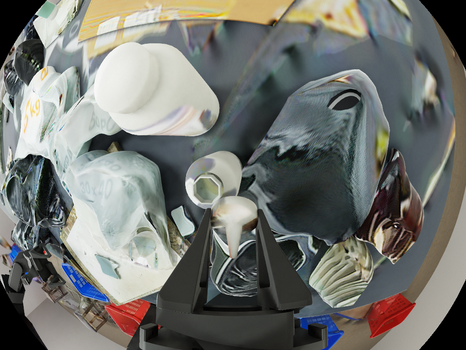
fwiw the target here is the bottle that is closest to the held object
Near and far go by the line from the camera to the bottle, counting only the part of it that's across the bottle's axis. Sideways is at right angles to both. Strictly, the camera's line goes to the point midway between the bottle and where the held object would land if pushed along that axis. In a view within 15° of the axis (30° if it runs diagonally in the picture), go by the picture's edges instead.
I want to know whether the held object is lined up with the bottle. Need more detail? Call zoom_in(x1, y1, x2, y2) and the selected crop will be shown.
zoom_in(160, 130, 300, 270)
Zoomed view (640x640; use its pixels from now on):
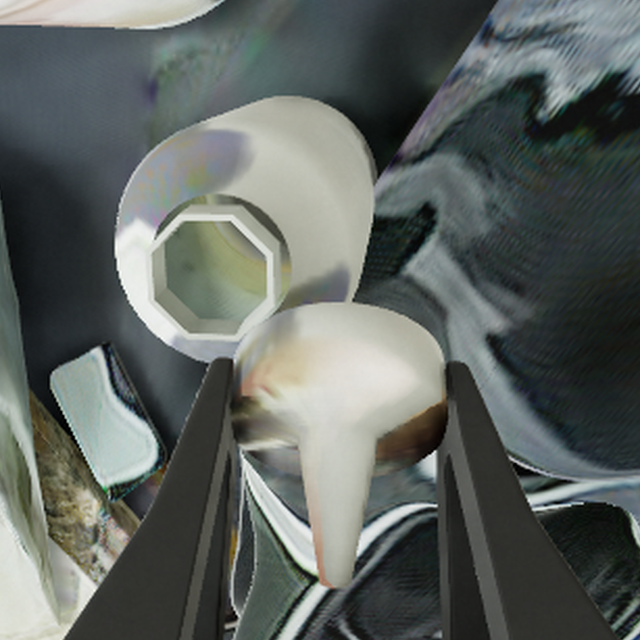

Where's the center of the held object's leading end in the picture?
(339, 367)

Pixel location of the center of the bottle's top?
(208, 278)

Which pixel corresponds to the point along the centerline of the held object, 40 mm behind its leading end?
(335, 578)

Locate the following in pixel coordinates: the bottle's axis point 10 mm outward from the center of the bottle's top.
(198, 292)

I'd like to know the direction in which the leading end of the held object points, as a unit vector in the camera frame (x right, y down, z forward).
[0.02, -0.67, 0.74]

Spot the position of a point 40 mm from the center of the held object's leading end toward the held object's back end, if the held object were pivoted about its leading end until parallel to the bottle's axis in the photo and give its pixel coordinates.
(315, 483)

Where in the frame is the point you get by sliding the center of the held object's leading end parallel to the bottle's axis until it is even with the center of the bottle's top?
(352, 302)

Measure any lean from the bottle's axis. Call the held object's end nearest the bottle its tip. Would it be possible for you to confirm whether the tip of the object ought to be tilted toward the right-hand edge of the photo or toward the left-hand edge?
It ought to be tilted toward the right-hand edge.

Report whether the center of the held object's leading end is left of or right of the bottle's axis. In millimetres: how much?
Right, 30.8 mm

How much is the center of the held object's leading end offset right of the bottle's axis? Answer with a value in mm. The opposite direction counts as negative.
30.8

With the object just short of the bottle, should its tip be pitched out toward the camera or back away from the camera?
Back away from the camera
